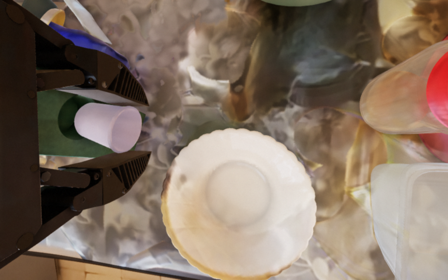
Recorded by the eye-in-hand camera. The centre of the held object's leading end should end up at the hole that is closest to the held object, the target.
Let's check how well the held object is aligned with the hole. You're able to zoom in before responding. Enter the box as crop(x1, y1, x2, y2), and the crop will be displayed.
crop(10, 60, 130, 180)
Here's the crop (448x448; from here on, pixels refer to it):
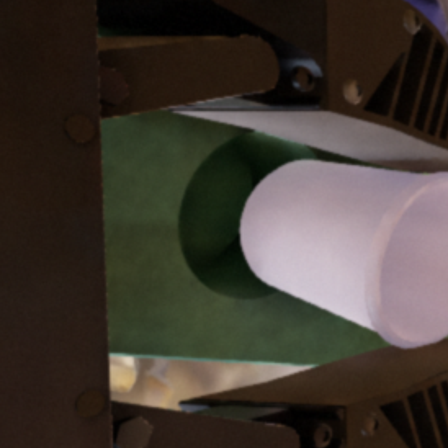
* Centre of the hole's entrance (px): (263, 216)
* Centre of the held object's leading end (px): (294, 222)
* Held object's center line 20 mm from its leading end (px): (370, 243)
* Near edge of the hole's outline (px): (183, 195)
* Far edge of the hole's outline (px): (327, 233)
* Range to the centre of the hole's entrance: 20.3 cm
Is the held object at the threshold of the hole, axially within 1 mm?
Yes
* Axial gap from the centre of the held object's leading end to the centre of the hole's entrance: 0 mm
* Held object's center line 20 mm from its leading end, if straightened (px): (370, 242)
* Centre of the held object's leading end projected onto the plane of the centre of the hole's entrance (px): (292, 222)
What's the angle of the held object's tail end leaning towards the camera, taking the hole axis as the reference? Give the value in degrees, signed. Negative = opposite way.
0
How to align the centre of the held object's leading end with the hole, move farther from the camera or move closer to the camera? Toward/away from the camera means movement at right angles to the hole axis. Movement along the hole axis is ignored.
Closer
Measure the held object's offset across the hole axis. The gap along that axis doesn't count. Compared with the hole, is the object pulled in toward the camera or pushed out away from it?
Pushed out
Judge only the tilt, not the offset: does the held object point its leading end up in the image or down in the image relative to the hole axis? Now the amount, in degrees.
1° up
